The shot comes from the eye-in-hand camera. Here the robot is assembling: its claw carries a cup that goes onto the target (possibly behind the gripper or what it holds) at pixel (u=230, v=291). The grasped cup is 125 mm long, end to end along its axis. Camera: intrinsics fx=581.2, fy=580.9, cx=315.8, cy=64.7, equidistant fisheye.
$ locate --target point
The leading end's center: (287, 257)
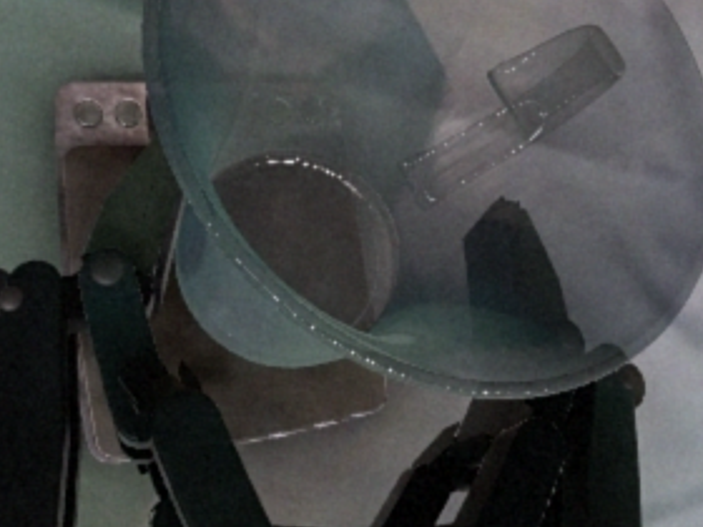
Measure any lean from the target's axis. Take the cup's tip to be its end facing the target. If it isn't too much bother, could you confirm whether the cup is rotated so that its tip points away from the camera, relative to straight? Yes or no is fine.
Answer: Yes
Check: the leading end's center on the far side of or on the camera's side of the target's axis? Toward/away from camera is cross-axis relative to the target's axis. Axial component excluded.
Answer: far side
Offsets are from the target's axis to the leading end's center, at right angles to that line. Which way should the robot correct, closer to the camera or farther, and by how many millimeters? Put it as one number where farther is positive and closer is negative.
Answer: -17.5 mm
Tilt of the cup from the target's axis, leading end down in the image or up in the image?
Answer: down
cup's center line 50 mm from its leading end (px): (333, 212)
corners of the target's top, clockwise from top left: (61, 144), (344, 135), (390, 406), (97, 464)
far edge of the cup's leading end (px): (386, 236)
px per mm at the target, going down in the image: 3.1
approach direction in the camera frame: [-0.39, 0.38, 0.84]
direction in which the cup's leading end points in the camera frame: [-0.26, 0.51, 0.82]
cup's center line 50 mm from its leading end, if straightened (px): (359, 239)
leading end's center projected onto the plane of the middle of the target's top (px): (276, 260)
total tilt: 11 degrees
